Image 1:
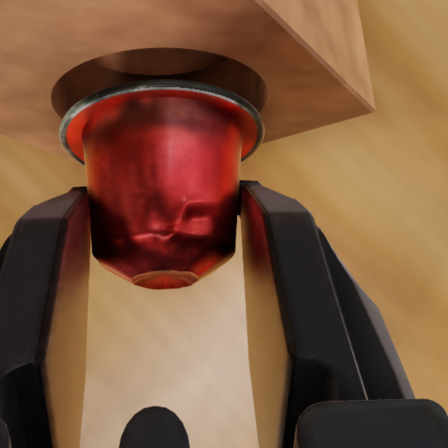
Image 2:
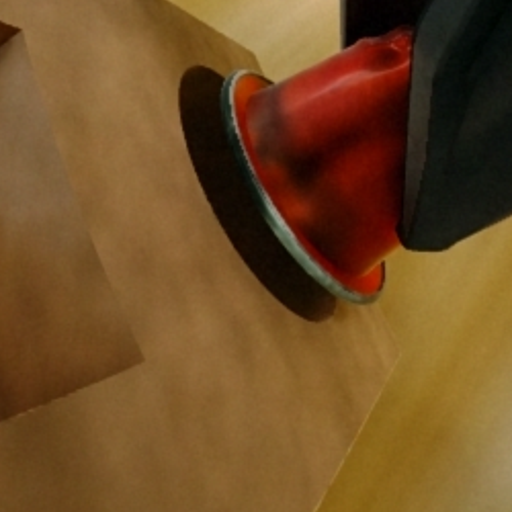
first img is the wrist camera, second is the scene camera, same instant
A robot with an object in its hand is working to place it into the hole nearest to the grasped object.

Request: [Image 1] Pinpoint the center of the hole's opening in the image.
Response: [160, 103]
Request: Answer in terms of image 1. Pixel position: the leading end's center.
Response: [162, 133]
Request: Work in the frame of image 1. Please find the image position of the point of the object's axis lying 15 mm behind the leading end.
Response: [164, 209]
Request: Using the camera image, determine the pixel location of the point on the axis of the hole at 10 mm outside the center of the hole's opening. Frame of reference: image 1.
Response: [162, 154]
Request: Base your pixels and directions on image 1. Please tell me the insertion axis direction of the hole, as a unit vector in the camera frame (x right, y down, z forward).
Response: [-0.05, -0.92, 0.38]
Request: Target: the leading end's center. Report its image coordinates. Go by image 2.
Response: [304, 187]
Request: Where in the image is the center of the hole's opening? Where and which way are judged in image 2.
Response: [264, 190]
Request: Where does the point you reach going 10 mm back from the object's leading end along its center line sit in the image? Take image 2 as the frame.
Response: [364, 150]
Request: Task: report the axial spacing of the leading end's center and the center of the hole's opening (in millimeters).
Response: 4.6
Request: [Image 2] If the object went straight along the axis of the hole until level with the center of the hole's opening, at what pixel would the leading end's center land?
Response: [276, 201]
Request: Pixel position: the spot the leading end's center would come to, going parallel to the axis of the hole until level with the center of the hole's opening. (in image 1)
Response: [162, 110]
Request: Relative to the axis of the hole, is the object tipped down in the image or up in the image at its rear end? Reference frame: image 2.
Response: Up
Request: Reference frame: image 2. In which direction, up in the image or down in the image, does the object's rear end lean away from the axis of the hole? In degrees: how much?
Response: 3.6° up
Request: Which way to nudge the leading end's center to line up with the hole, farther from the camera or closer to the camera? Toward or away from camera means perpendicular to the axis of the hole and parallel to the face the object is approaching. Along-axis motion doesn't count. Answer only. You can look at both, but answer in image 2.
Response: Closer
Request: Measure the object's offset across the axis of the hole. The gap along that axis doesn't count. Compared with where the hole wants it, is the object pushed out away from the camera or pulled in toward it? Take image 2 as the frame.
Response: Pushed out
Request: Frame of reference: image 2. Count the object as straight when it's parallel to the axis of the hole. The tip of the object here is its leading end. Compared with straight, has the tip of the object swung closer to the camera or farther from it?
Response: farther
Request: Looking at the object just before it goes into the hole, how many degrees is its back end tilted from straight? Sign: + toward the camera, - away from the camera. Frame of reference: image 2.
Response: +4.4°
